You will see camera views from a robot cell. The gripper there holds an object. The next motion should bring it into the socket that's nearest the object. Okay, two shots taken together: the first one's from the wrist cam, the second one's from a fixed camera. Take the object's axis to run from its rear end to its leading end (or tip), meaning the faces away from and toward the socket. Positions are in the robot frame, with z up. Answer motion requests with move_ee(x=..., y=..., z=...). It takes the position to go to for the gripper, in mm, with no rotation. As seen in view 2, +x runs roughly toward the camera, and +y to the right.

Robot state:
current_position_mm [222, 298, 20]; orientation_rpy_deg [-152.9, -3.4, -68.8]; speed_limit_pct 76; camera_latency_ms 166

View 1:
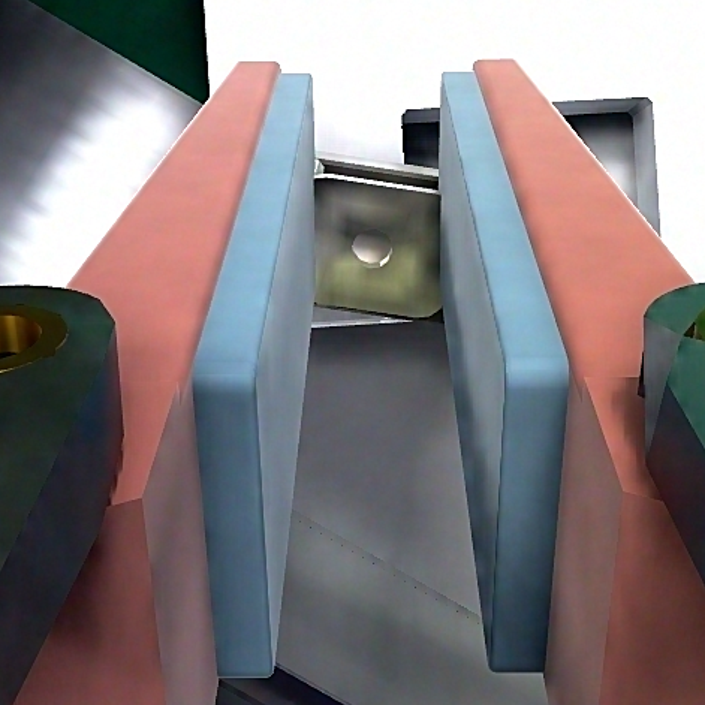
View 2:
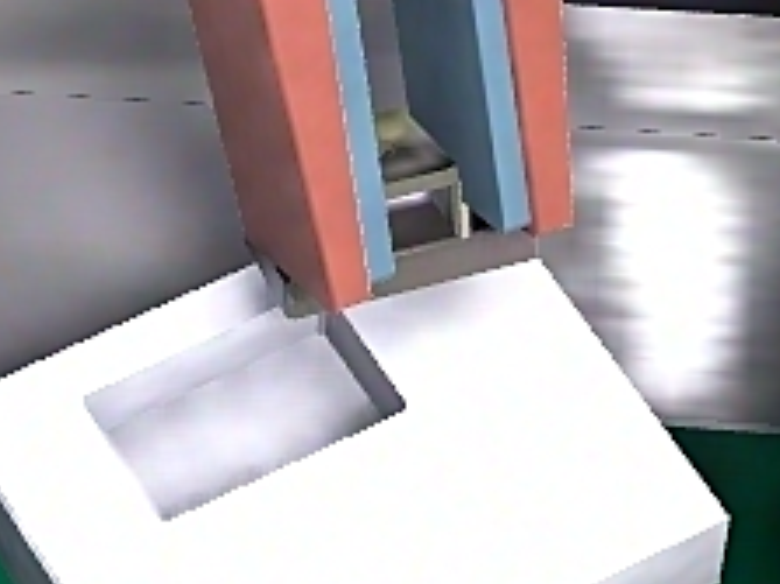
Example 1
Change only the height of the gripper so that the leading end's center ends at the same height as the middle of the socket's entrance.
move_ee(x=222, y=298, z=13)
